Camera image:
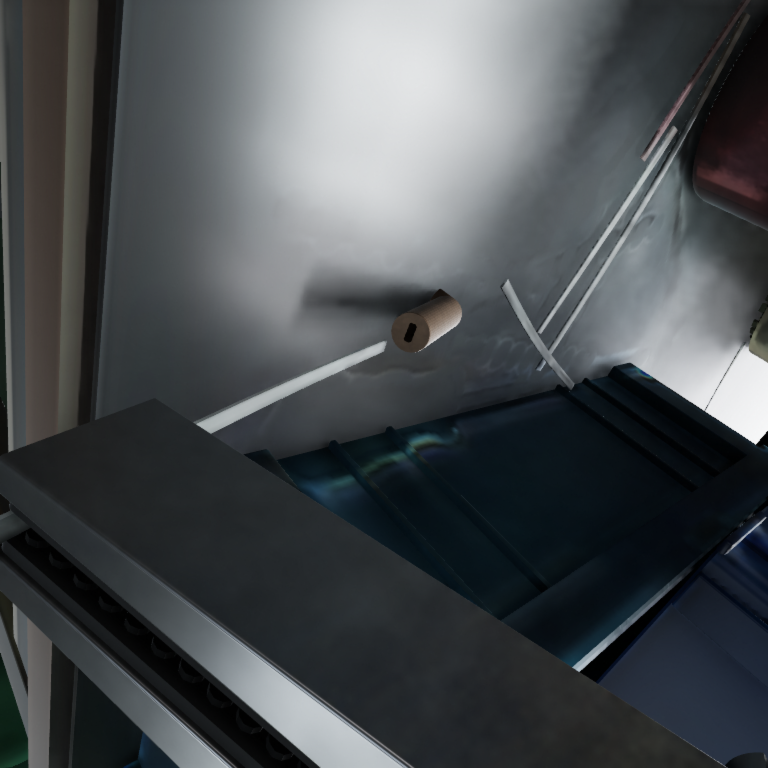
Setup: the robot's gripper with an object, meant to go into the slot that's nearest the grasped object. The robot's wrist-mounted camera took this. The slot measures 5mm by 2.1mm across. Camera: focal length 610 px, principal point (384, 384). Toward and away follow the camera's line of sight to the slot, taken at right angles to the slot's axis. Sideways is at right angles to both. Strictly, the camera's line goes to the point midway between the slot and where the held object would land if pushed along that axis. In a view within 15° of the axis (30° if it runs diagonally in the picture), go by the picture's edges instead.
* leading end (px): (383, 345)
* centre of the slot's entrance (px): (410, 332)
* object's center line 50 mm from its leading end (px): (272, 400)
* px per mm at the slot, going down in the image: 4.0
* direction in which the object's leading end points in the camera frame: [0.40, -0.25, 0.88]
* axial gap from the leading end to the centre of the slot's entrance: 1.2 mm
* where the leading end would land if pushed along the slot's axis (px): (385, 344)

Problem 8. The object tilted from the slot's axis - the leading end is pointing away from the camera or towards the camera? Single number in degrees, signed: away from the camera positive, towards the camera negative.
-4

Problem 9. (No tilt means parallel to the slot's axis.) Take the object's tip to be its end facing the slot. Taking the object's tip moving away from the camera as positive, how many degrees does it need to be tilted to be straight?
4°

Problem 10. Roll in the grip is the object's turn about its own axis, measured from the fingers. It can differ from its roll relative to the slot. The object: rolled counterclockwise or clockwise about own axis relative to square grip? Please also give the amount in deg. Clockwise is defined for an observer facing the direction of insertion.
counterclockwise, 7 degrees

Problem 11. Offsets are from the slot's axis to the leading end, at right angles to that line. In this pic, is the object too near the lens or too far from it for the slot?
Too far

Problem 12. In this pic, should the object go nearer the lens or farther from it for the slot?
Nearer
